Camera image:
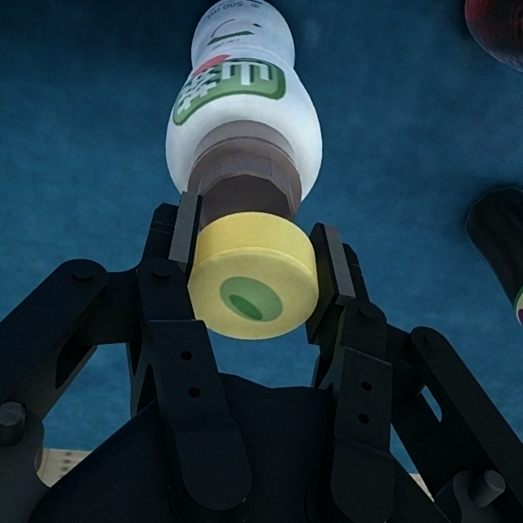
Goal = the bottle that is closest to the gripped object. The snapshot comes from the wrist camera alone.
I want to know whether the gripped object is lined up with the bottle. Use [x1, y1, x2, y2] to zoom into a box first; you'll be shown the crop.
[100, 130, 350, 380]
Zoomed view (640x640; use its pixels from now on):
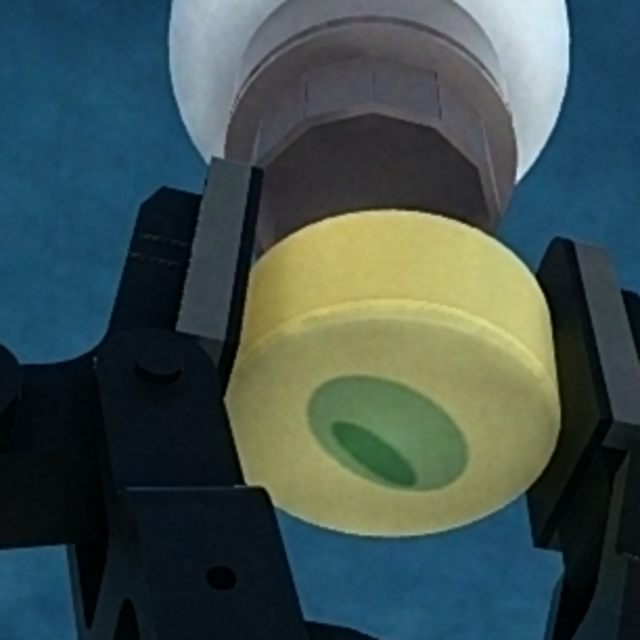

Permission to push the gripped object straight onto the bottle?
No. Tilt the gripped object's back end 8° closer to the camera, pivoting on its leading end. Shift the gripped object 2 mm left and 6 mm closer to the camera. Then push it straight on.

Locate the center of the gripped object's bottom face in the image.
[390, 329]

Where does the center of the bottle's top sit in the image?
[371, 219]

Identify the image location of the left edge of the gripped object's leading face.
[231, 329]

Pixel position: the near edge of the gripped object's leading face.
[388, 204]

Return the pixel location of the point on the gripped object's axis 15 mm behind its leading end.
[389, 417]

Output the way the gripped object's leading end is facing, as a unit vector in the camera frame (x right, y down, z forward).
[0.00, -0.69, 0.72]

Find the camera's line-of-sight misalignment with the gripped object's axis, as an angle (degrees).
44°

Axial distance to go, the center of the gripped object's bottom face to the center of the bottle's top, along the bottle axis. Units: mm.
17 mm

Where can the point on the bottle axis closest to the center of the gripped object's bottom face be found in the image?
[372, 290]

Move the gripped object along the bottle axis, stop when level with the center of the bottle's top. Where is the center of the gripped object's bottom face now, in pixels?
[388, 257]

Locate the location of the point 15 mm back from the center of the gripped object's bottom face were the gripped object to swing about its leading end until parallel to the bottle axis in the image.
[392, 404]
